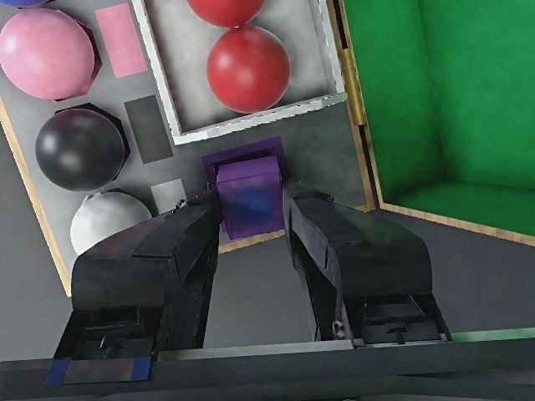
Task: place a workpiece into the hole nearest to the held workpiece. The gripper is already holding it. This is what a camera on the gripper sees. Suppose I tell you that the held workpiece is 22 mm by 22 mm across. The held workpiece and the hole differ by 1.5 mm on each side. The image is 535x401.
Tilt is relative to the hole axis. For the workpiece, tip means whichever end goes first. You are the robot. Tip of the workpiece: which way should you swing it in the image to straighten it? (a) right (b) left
b
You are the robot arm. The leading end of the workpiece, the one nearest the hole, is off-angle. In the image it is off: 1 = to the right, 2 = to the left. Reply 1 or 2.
1
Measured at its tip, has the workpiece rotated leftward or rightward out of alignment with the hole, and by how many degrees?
Rightward, 5°
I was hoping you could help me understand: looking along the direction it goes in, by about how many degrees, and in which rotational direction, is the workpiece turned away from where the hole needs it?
2° clockwise
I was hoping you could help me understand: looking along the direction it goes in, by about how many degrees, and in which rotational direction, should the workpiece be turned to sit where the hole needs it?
2° counterclockwise
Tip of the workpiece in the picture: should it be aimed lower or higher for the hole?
lower
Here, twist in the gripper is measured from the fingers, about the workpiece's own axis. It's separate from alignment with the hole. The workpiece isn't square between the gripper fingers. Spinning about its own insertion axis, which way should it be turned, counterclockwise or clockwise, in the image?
clockwise
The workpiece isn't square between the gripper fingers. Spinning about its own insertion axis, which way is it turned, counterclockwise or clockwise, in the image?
counterclockwise
